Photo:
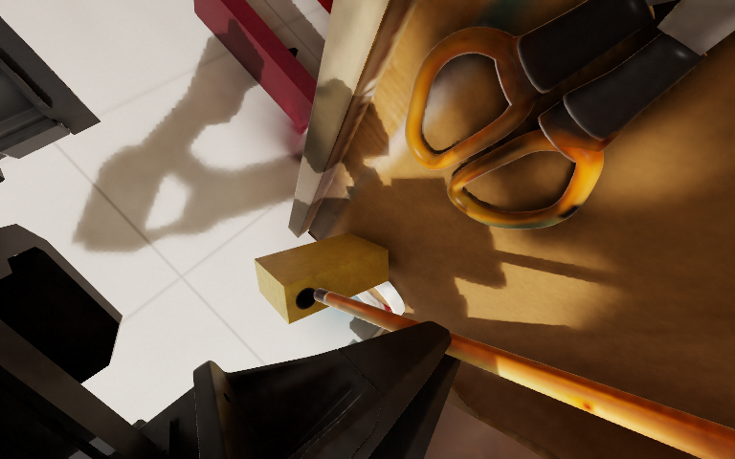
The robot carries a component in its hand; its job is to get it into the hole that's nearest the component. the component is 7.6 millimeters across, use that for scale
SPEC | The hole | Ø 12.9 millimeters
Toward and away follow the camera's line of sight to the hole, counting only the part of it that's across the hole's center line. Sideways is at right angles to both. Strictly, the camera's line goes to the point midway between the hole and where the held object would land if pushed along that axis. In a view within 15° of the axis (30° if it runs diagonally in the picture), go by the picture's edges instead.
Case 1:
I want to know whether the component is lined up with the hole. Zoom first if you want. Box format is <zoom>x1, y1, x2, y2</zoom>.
<zoom>270, 230, 370, 330</zoom>
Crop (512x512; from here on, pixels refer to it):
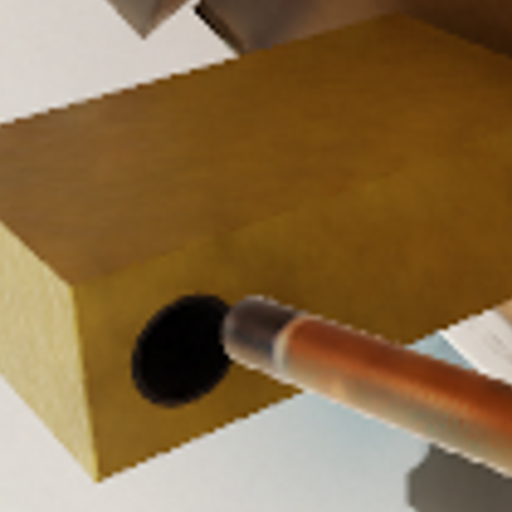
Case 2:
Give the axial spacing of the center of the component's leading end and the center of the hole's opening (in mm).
14.8
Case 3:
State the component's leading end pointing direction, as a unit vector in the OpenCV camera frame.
[-0.66, -0.04, 0.75]
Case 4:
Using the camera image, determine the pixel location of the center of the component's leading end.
(242, 326)
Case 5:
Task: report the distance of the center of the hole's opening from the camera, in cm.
19.6 cm
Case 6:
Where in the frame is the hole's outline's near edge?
(154, 323)
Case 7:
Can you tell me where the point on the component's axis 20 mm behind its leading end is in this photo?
(344, 364)
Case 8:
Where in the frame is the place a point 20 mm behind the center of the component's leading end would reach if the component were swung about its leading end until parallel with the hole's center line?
(336, 402)
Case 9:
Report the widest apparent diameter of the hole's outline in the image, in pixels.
110
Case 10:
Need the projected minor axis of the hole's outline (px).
81
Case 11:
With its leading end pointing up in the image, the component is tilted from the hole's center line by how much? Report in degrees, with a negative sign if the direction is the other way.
-10
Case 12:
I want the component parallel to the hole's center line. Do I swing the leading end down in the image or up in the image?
up
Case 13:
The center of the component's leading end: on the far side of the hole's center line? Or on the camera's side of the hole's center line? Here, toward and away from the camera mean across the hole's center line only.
camera's side
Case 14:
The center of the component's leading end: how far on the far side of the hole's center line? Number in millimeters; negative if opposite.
-7.7
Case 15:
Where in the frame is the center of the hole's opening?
(186, 350)
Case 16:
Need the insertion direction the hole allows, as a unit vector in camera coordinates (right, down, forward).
[-0.62, -0.23, 0.75]
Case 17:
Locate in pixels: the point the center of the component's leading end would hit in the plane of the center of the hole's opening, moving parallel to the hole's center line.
(182, 278)
